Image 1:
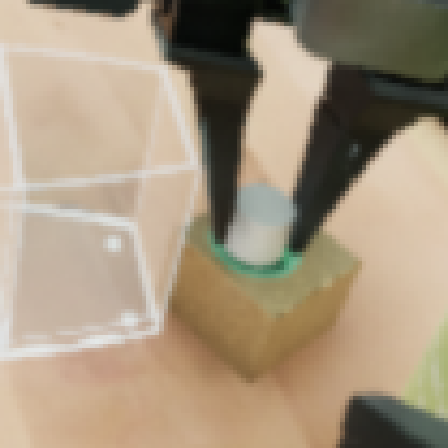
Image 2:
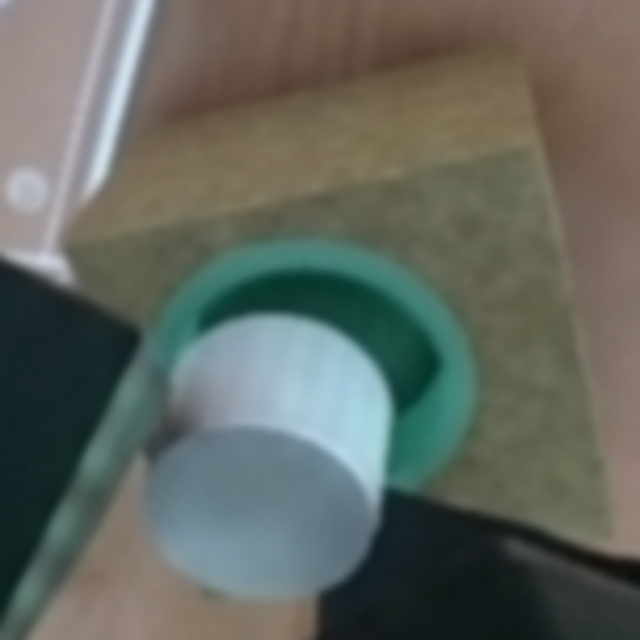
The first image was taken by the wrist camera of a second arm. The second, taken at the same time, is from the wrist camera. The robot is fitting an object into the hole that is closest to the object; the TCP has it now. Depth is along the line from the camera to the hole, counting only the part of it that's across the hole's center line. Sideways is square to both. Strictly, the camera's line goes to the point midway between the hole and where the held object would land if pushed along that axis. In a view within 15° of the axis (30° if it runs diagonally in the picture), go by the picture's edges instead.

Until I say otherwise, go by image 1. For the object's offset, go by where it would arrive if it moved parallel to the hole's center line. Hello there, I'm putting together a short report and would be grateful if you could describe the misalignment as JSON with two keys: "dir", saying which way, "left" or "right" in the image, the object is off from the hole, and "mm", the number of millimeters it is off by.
{"dir": "left", "mm": 1.2}
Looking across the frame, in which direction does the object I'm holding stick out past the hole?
To the left.
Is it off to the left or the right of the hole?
left
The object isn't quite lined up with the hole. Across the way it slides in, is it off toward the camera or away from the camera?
toward
